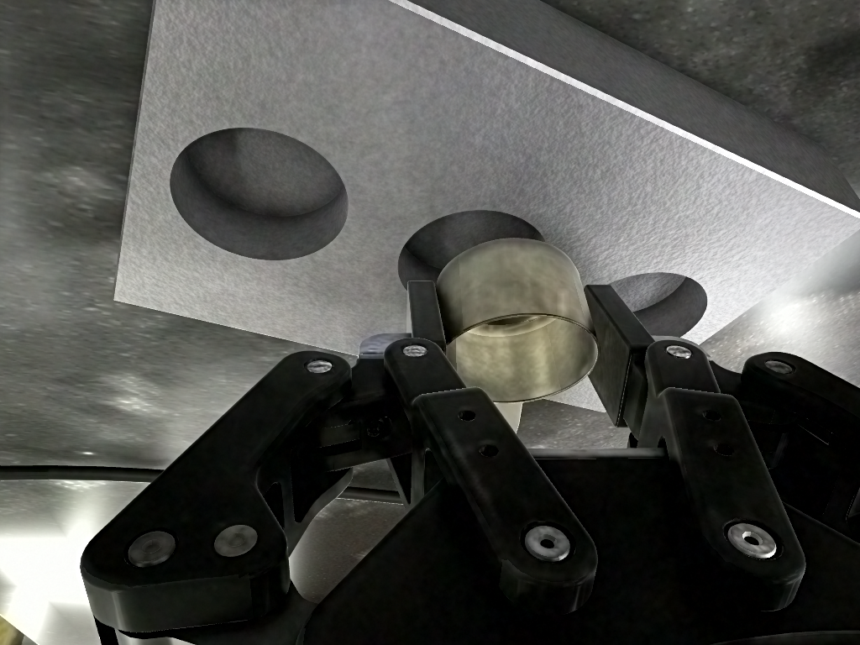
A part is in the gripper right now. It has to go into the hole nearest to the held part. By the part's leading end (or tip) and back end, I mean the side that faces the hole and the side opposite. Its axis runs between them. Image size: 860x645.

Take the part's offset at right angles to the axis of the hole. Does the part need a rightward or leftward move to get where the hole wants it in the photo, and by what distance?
Leftward, 8.1 mm
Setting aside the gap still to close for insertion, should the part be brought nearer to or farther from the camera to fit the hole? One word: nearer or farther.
nearer
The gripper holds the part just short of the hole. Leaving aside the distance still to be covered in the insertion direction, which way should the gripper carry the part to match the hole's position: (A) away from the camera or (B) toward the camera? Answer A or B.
B
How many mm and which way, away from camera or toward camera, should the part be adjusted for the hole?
3.8 mm toward the camera.
